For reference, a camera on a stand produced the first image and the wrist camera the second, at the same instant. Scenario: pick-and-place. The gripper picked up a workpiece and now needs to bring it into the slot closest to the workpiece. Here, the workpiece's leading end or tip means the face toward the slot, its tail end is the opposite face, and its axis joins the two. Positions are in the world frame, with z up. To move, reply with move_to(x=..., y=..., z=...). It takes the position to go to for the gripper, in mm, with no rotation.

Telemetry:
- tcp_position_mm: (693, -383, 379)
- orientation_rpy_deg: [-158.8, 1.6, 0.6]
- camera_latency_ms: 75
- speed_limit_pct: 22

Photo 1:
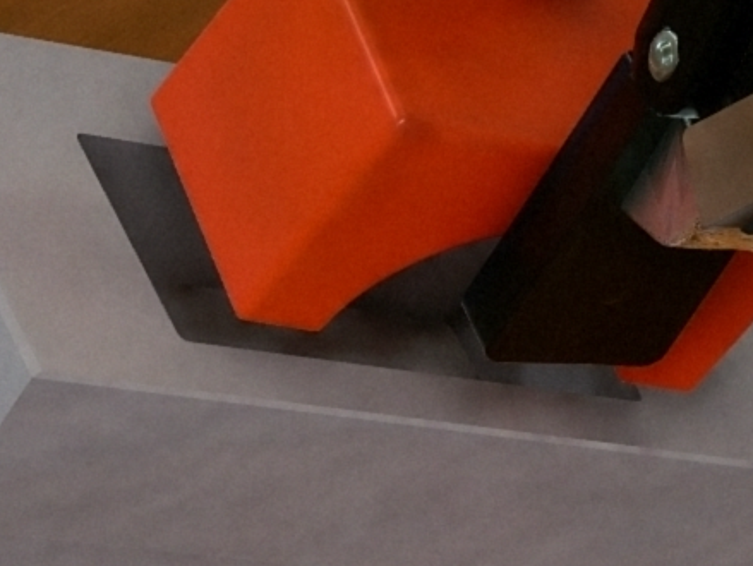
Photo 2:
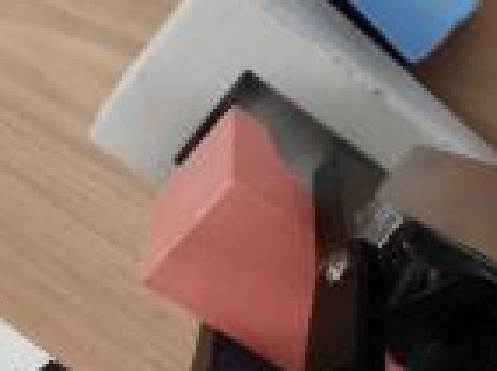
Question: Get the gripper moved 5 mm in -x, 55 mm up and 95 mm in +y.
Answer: move_to(x=688, y=-288, z=434)
